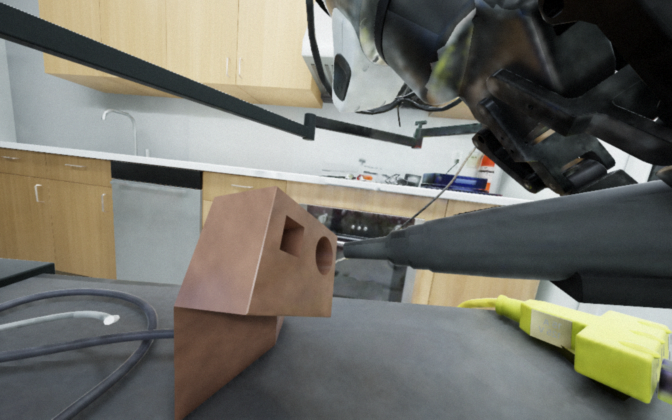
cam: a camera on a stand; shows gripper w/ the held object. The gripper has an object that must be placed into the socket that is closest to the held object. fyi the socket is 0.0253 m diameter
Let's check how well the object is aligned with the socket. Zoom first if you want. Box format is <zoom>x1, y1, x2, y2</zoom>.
<zoom>250, 110, 460, 320</zoom>
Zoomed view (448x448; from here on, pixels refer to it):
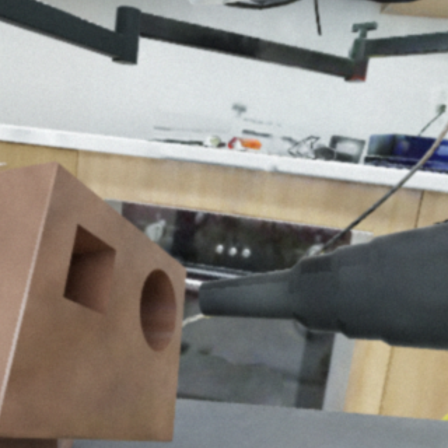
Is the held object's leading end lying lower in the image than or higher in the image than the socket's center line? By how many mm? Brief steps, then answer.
Leading end at (204, 299), socket at (159, 309)
Gap along the axis ≈ 16.0 mm
Pushed straight in, it lands at (156, 300)
Its miss has a component of 9.2 px toward the top of the picture
Scale that way ≈ 3.27 px/mm
Offset = 9.2 / 3.27 = 2.8 mm
=> Higher, 2.8 mm
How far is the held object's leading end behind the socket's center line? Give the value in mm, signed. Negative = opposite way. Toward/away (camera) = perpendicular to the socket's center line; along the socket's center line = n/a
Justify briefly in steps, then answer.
Leading end at (204, 299), socket at (159, 309)
Gap along the axis ≈ 16.0 mm
Pushed straight in, it lands at (156, 300)
Its miss has a component of 2.8 px toward the viewer
Scale that way ≈ 1.45 px/mm
Offset = 2.8 / 1.45 = 1.9 mm
=> -1.9
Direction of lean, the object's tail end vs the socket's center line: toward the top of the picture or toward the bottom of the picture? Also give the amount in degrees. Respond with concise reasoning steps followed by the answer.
Leading end at (204, 299)
50 mm back along its center line: (387, 289)
If it were straight, that would be at (387, 293)
The difference has a component of 4.8 px toward the top of the picture
At about 4.0 px/mm, that's 4.8 / 4.0 = 1.2 mm
Its tail end leans asin(1.2 / 50) = 1° that way, so its leading end points toward the bottom of the picture
=> Up, 1 degree
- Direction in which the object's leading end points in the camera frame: [-0.92, 0.12, 0.38]
